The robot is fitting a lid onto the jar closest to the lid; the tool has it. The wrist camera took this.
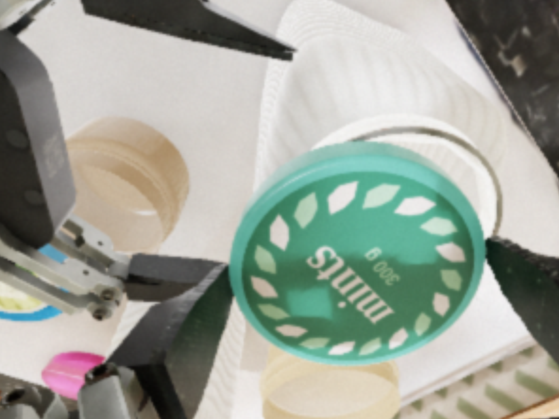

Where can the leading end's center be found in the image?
(354, 262)
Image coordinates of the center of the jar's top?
(390, 240)
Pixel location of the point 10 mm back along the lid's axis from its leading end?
(357, 278)
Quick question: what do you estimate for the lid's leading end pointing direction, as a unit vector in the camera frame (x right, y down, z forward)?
[-0.05, -0.59, 0.80]
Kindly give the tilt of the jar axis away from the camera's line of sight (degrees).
39°
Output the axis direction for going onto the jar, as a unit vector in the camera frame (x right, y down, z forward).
[-0.08, -0.67, 0.74]
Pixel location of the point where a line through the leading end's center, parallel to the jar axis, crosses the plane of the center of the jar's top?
(351, 249)
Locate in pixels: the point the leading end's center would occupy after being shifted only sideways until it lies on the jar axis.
(394, 254)
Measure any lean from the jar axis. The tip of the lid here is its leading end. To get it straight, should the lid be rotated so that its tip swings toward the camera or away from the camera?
Toward the camera
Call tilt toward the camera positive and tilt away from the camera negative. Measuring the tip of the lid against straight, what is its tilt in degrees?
-6°
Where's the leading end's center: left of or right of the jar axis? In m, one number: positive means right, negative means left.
-0.0150
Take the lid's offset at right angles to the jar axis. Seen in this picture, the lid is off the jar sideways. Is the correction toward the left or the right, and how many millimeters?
Toward the right, 15.0 mm
